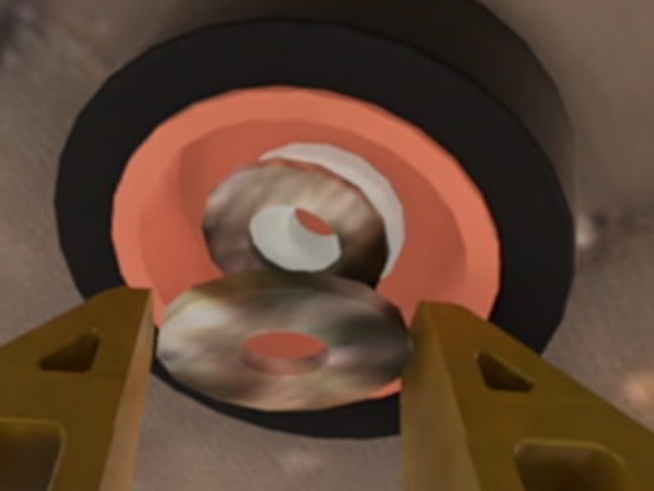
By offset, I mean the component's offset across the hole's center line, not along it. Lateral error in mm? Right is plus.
2.1 mm

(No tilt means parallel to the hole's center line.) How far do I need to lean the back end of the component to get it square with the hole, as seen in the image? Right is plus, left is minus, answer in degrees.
-17°

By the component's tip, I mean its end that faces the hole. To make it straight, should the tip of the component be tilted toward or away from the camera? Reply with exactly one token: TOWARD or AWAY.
AWAY

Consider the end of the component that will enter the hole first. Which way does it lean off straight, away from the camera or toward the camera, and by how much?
Toward the camera, 12°

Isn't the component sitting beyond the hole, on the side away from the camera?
Yes

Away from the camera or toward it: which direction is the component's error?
Away from the camera.

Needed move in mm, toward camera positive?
0.9 mm
